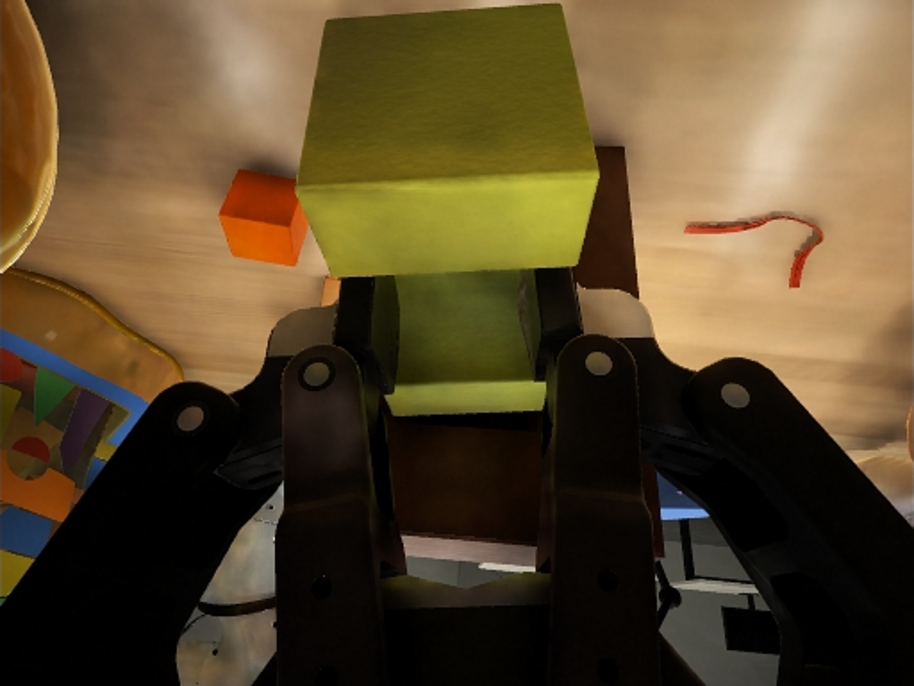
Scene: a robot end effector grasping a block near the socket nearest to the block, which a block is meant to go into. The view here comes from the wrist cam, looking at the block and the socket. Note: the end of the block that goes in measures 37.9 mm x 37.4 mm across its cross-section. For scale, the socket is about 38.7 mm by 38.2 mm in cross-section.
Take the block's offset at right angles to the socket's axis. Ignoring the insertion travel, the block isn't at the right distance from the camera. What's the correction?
Bring it closer to the camera.
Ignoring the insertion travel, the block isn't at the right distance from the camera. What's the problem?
It's too far from the camera.
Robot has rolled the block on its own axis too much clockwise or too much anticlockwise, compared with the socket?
anticlockwise
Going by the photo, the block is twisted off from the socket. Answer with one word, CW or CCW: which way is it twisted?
CCW
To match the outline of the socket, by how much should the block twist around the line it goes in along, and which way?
Clockwise, 6°.
